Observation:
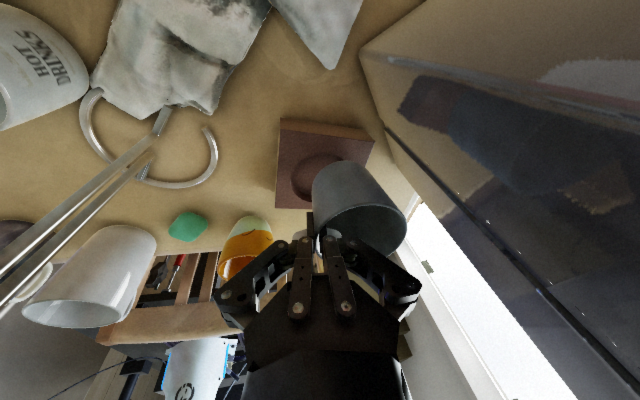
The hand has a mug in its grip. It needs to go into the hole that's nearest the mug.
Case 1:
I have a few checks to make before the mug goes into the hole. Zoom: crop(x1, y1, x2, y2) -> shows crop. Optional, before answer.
crop(260, 110, 420, 270)
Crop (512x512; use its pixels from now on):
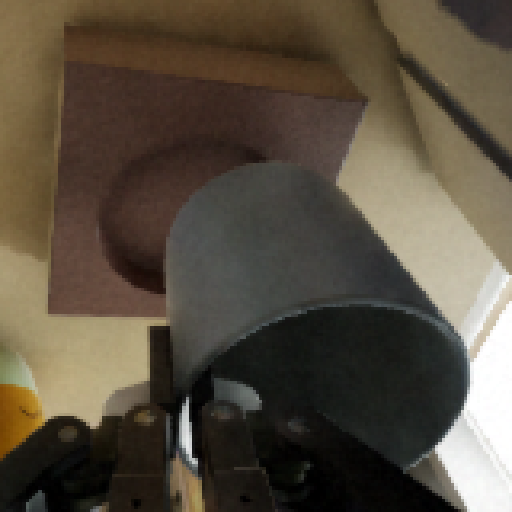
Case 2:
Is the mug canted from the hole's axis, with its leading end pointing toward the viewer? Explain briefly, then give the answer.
Leading end at (261, 248)
50 mm back along its center line: (291, 329)
If it were straight, that would be at (298, 336)
The difference has a component of 8.1 px toward the viewer
At about 1.92 px/mm, that's 8.1 / 1.92 = 4.2 mm
Its rear end leans asin(4.2 / 50) = 5° that way, so its leading end points away from the viewer
=> no
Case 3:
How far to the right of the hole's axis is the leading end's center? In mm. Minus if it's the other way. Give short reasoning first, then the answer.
Leading end at (261, 248), hole at (194, 224)
Gap along the axis ≈ 29.0 mm
Pushed straight in, it lands at (244, 209)
Its miss has a component of 53.0 px to the right
Scale that way ≈ 2.28 px/mm
Offset = 53.0 / 2.28 = 23.2 mm
=> +23.2
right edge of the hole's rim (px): (286, 190)
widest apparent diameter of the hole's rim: 195 px
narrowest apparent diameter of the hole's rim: 156 px
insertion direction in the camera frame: [-0.17, -0.65, 0.74]
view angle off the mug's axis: 36°
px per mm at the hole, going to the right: 2.3
